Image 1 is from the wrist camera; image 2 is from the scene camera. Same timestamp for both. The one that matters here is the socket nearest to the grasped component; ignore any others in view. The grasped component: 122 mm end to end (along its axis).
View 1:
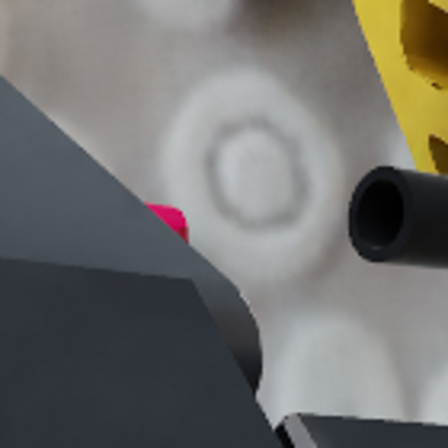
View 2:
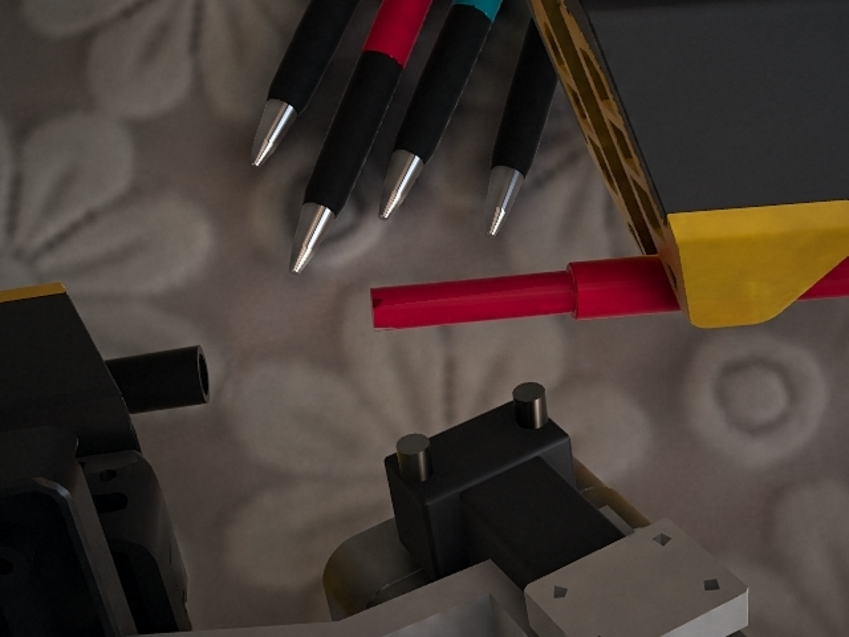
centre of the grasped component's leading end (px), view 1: (168,246)
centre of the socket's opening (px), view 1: (379,213)
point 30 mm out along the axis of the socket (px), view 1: (159,183)
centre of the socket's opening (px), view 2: (203,374)
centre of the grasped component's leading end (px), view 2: (372,309)
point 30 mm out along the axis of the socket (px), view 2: (375,348)
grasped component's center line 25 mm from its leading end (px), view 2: (514,297)
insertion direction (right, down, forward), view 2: [-0.99, 0.15, 0.00]
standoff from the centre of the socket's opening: 30 mm
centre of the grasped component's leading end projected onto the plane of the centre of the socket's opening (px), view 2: (198,336)
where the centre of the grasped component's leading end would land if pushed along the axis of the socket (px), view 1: (395,271)

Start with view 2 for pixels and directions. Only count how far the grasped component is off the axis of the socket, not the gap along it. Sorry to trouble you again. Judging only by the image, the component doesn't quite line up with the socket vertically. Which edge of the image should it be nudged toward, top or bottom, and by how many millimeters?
Bottom, 7 mm

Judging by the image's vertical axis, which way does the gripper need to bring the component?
Down

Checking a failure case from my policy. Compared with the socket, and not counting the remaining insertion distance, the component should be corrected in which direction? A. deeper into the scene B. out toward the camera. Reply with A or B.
B

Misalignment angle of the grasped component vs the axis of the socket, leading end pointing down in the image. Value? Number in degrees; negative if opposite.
-4

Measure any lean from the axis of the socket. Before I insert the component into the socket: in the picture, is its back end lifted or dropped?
Dropped

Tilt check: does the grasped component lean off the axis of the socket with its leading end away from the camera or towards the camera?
towards

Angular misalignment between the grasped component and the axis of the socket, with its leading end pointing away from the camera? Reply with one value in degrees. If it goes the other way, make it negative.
-5
